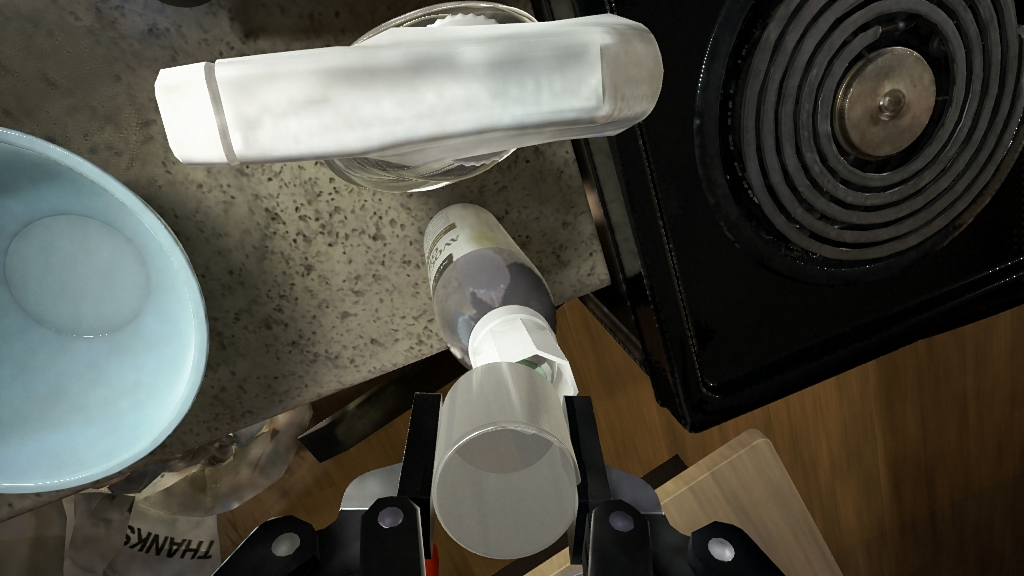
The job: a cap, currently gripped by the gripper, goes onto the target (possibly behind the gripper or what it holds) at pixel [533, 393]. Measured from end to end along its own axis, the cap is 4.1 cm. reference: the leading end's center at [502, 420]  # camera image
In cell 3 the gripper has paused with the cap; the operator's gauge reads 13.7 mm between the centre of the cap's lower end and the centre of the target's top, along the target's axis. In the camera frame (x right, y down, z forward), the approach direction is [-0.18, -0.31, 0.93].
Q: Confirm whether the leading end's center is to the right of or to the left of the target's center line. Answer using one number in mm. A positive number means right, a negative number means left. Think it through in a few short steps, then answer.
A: Leading end at [502, 420], target at [533, 393]
Gap along the axis ≈ 13.7 mm
Pushed straight on, it lands at [495, 397]
Its miss has a component of 36.9 px left
Scale that way ≈ 3.16 px/mm
Offset = 36.9 / 3.16 = 11.7 mm
=> -11.7
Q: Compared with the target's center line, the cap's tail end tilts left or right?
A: Left
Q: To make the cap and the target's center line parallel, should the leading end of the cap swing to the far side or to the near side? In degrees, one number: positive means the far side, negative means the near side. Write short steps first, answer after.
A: Leading end at [502, 420]
30 mm back along its center line: [505, 470]
If it were straight, that would be at [522, 484]
The difference has a component of 18.3 px to the near side
At about 3.41 px/mm, that's 18.3 / 3.41 = 5.4 mm
Its tail end leans asin(5.4 / 30) = 10° that way, so its leading end points to the far side
=> -10
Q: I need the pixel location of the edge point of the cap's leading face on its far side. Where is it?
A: [522, 473]
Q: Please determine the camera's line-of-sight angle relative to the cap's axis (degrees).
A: 23°
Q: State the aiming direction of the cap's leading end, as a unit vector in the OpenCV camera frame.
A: [-0.04, -0.18, 0.98]
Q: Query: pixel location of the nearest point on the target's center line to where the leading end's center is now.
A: [543, 415]
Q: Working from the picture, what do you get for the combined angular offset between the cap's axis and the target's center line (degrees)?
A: 12°
